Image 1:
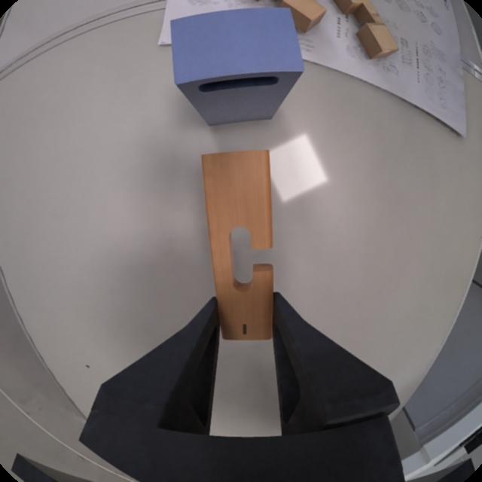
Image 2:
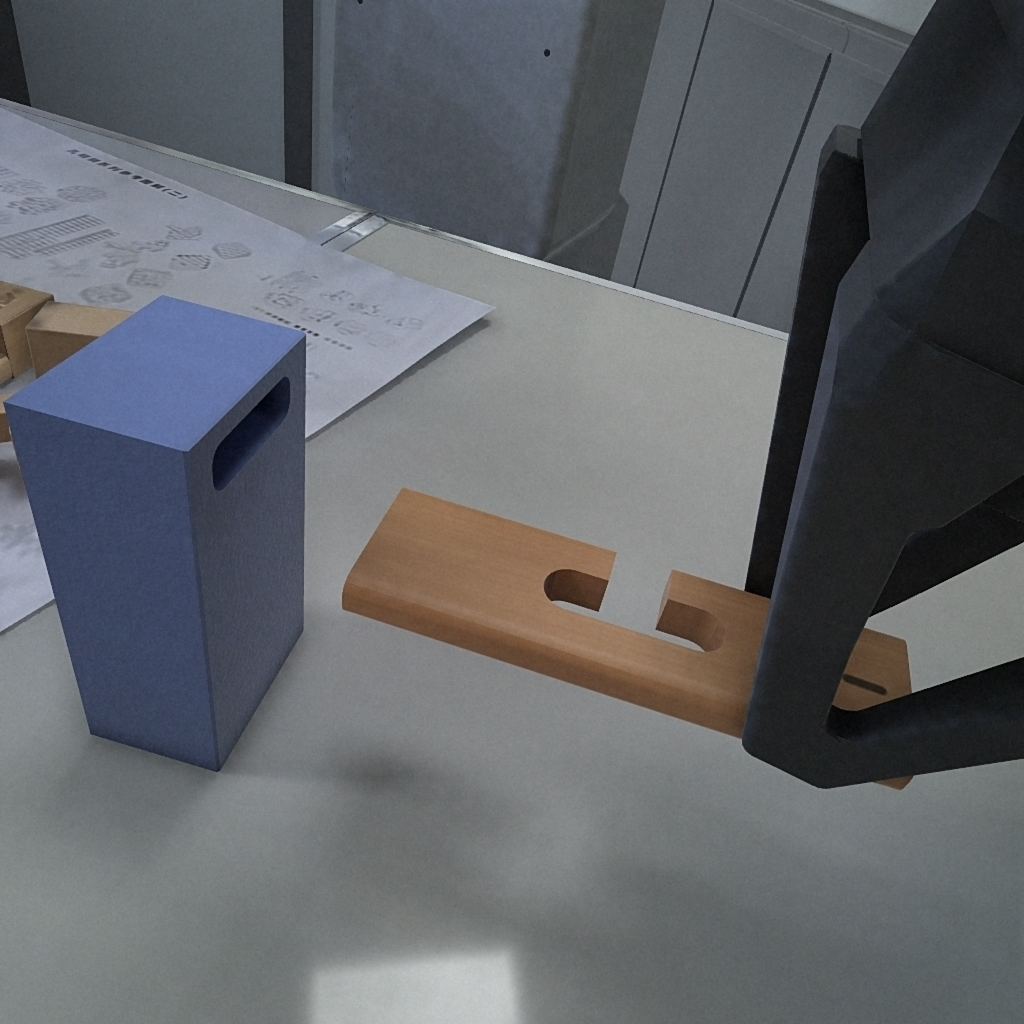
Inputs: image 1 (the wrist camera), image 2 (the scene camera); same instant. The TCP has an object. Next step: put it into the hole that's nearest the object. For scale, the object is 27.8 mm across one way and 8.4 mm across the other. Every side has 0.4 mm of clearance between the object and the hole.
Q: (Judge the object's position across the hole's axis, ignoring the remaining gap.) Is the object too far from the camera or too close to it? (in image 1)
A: Too far from the camera, by 14.1 mm.
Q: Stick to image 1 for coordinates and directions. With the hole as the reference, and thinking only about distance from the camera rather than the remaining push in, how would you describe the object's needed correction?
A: Closer to the camera
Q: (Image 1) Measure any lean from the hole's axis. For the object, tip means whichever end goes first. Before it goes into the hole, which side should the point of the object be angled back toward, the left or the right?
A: It should be angled back toward the left.
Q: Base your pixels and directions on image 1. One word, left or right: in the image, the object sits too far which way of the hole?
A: left
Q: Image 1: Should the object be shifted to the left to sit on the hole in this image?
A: No
